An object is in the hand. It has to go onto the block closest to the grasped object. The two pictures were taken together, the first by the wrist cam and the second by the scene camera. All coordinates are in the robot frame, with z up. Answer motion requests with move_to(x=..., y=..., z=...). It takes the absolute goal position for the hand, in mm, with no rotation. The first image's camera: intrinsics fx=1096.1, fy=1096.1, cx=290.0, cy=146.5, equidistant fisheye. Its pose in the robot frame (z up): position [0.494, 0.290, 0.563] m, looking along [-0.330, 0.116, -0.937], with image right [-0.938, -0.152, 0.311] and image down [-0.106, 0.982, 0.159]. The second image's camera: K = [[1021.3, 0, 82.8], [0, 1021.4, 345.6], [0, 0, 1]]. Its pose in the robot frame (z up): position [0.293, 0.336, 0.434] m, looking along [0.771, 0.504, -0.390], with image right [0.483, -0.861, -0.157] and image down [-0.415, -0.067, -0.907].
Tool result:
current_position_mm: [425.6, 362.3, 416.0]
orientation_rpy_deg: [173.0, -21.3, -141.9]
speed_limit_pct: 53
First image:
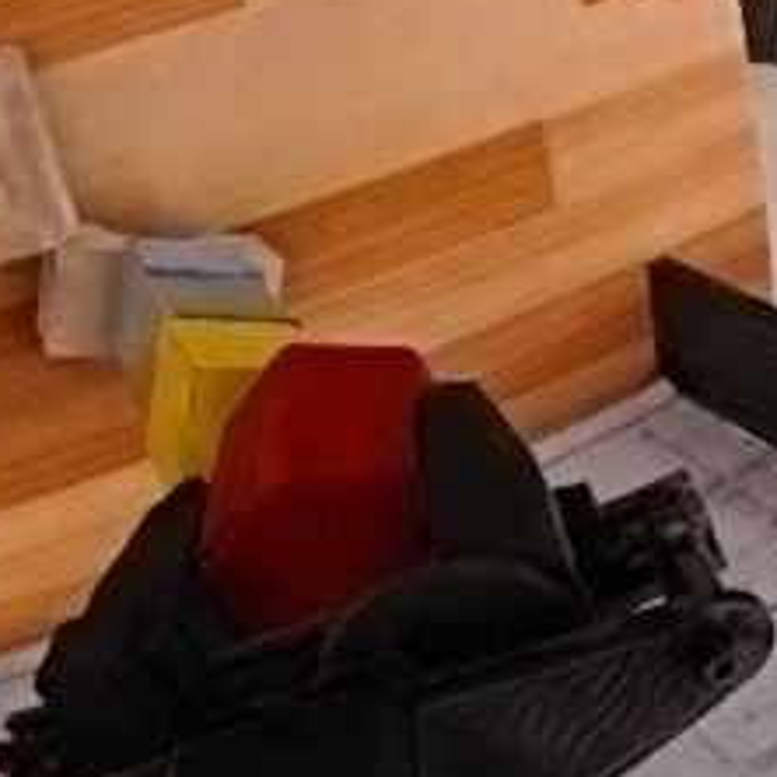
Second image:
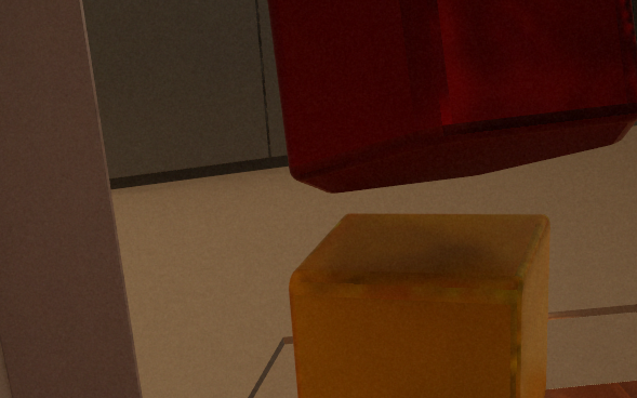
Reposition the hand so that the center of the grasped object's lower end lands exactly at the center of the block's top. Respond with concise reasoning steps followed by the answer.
Now at [425.6, 362.3, 416.0]
Move by [10.9, 7.4, -14.0]
x: 425.6 + 10.9 = 436.5
y: 362.3 + 7.4 = 369.7
z: 416.0 - 14.0 = 402.0
Answer: move_to(x=436.5, y=369.7, z=402.0)

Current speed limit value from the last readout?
53%
